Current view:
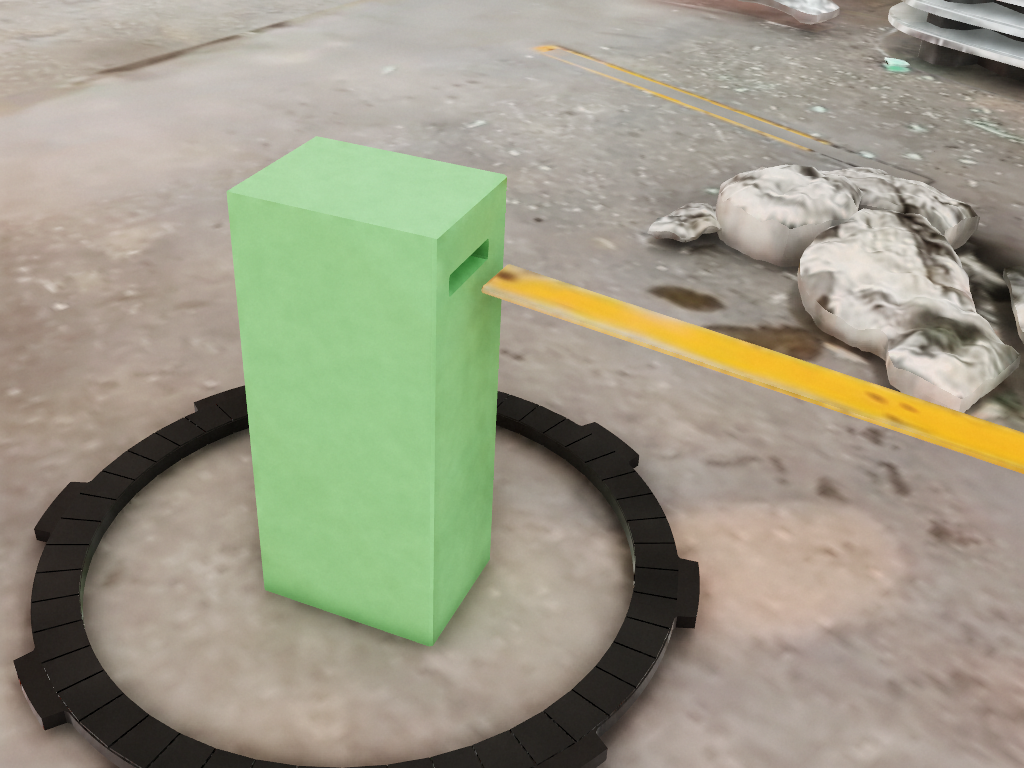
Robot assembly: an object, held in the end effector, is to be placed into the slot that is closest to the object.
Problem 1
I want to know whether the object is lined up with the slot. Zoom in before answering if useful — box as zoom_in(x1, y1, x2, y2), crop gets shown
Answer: zoom_in(370, 80, 700, 410)
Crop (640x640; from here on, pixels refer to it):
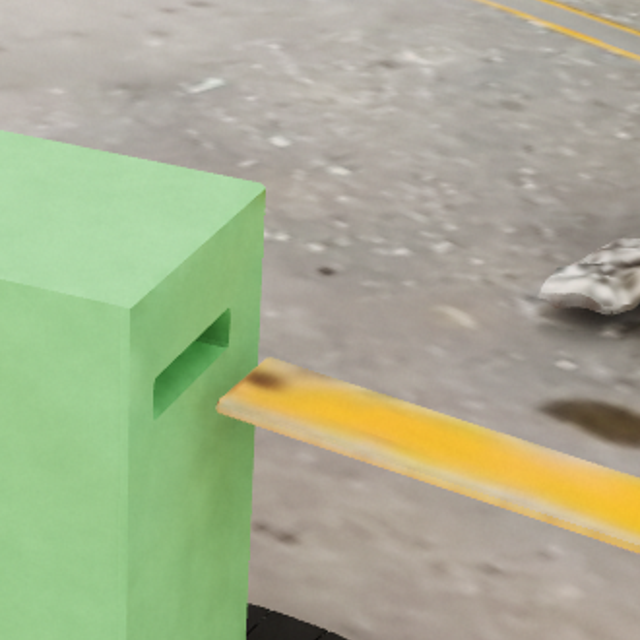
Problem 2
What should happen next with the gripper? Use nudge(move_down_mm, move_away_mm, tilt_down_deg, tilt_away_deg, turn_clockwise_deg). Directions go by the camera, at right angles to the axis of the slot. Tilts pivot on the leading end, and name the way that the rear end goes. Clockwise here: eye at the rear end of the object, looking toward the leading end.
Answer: nudge(-0.7, -3.5, -5, -4, -7)
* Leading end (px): (240, 382)
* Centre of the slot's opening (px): (192, 362)
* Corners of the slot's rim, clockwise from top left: (153, 380), (230, 305), (229, 346), (152, 423)
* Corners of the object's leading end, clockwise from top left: (215, 400), (267, 354), (265, 366), (212, 412)
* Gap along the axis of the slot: 2.9 mm
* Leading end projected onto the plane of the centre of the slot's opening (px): (206, 374)
